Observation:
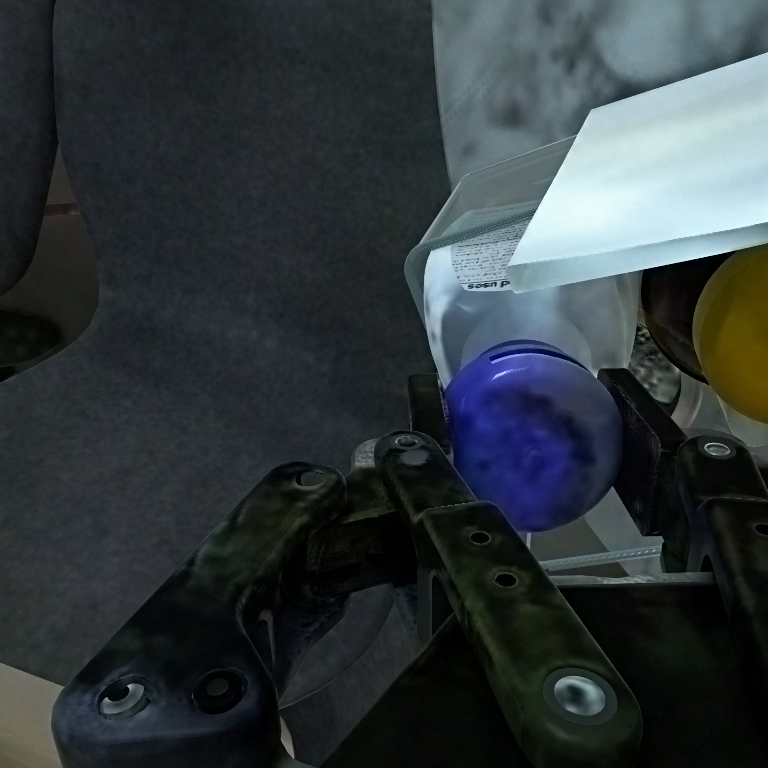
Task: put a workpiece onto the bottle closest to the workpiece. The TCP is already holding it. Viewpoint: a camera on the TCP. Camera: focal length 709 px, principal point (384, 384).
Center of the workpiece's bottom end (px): (520, 428)
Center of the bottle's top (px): (523, 395)
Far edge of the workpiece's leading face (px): (517, 507)
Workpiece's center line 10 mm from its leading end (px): (529, 445)
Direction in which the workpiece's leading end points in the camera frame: [0.00, -0.29, 0.96]
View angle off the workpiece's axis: 23°
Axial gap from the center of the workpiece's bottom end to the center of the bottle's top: 0.0166 m
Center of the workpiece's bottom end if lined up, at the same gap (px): (520, 429)
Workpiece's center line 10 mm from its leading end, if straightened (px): (518, 452)
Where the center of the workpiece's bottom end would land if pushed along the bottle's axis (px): (523, 394)

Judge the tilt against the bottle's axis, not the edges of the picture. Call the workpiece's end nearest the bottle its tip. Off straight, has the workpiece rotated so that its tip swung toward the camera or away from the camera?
Away from the camera

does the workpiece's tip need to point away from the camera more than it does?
no

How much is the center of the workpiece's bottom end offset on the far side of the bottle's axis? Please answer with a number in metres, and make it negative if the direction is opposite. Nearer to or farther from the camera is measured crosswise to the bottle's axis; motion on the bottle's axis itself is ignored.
-0.0003

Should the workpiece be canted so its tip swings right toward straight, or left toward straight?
Right
